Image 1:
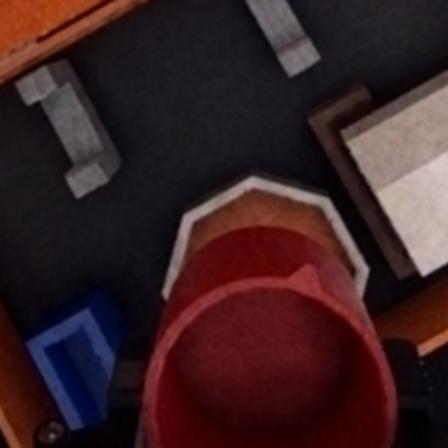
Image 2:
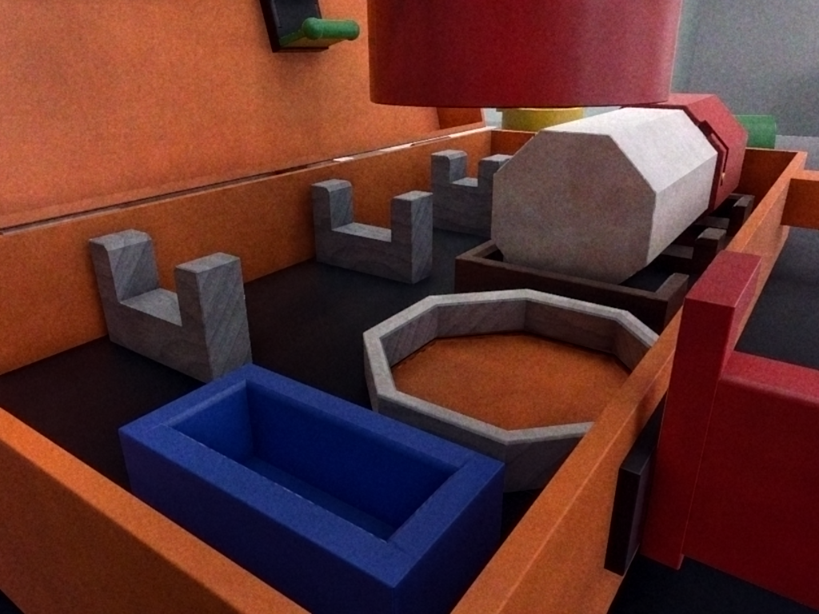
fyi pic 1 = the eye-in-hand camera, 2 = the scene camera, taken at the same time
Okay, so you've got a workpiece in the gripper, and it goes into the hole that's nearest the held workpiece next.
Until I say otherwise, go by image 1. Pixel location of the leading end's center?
(264, 329)
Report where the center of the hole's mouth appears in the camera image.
(265, 282)
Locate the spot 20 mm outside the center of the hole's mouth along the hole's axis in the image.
(266, 306)
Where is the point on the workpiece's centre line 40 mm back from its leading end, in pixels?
(268, 404)
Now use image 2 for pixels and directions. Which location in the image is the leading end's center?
(513, 101)
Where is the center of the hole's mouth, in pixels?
(519, 346)
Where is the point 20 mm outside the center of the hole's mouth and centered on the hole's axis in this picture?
(526, 259)
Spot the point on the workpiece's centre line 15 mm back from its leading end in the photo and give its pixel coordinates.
(517, 16)
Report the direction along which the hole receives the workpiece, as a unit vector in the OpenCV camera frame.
[0.01, 0.92, 0.39]
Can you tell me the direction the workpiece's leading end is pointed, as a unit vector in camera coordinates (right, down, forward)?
[0.01, 0.93, 0.36]
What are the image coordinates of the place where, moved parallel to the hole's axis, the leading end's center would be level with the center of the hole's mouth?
(500, 336)
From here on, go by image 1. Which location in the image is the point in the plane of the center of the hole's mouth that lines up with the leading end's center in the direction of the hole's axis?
(262, 263)
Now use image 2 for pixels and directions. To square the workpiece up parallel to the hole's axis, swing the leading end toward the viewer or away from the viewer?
Away
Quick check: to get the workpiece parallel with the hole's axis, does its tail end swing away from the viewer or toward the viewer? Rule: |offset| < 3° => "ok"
ok
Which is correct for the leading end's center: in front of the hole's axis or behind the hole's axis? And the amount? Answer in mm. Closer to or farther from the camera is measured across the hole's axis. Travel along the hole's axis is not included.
Behind, 4 mm
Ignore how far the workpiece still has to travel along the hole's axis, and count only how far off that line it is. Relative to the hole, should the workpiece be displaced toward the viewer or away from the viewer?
Toward the viewer
